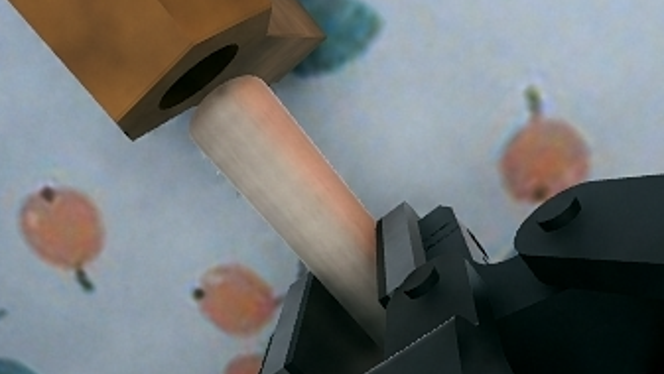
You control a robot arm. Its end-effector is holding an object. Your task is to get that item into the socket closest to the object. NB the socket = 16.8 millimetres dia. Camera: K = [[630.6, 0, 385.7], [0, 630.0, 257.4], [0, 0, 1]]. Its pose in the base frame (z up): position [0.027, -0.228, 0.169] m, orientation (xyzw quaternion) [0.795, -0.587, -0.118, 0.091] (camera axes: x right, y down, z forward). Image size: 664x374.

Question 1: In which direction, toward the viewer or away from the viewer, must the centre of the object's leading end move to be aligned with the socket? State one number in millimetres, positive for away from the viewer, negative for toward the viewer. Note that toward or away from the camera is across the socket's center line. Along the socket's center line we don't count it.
-1.7

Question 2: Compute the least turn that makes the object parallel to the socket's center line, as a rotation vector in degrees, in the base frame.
[-6, 4, 1]

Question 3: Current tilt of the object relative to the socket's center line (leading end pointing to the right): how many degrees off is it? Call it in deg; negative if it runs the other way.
-1

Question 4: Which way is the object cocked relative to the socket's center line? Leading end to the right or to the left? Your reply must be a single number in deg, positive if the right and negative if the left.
-1

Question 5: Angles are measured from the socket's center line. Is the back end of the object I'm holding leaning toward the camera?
No.

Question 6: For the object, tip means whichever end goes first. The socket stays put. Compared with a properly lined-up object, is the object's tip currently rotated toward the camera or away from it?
The tip is rotated 7° toward the camera.

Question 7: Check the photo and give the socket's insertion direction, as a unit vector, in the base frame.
[0.57, 0.82, 0.00]

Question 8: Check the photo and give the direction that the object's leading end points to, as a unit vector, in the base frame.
[0.58, 0.80, 0.13]
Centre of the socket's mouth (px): [199, 77]
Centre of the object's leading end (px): [212, 92]
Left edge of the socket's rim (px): [159, 109]
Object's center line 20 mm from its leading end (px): [289, 182]
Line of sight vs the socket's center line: 78 degrees
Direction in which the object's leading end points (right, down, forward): [-0.61, -0.73, -0.30]
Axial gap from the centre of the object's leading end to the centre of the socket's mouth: 2.8 mm
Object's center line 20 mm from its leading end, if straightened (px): [288, 184]
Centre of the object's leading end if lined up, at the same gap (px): [210, 90]
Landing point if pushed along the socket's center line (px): [200, 79]
